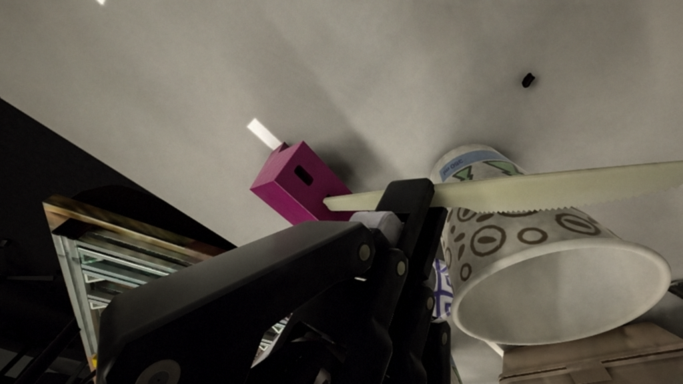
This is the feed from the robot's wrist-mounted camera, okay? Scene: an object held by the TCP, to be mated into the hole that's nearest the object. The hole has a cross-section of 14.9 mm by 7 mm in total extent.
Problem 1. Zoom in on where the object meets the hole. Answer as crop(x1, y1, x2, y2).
crop(270, 150, 370, 250)
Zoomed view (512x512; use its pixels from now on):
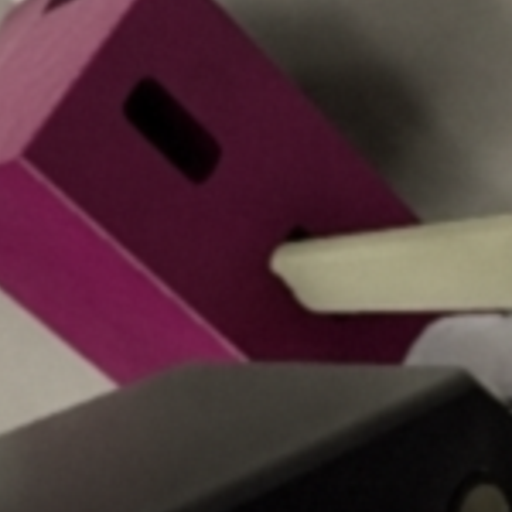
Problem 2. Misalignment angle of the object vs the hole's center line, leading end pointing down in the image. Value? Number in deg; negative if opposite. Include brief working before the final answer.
Leading end at (290, 278)
30 mm back along its center line: (462, 266)
If it were straight, that would be at (459, 250)
The difference has a component of 16.5 px down in the image
At about 8.79 px/mm, that's 16.5 / 8.79 = 1.9 mm
Its tail end leans asin(1.9 / 30) = 4° that way, so its leading end points up in the image
Final answer: -4
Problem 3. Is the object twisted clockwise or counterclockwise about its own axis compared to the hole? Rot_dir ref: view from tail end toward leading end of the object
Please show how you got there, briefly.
Across its leading end, its midline runs from (269, 252) to (311, 303)
Matched to the hole, that would run from (267, 254) to (313, 301)
So it's rolled about 5° clockwise
Final answer: Clockwise
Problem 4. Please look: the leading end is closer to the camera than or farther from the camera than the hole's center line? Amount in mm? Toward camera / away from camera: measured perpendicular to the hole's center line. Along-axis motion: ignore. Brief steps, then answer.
Leading end at (290, 278), hole at (320, 275)
Gap along the axis ≈ 0.3 mm
Pushed straight in, it lands at (289, 278)
Its miss has a component of 31.0 px closer to the camera
Scale that way ≈ 5.7 px/mm
Offset = 31.0 / 5.7 = 5.4 mm
Final answer: 5.4 mm closer
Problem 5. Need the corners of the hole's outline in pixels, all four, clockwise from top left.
(295, 220), (364, 288), (344, 329), (272, 260)
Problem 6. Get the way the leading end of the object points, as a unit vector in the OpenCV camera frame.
[-0.69, 0.08, 0.72]
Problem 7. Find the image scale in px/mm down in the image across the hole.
7.5
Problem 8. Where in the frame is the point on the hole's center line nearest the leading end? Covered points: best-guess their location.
(321, 275)
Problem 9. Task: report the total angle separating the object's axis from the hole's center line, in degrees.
4
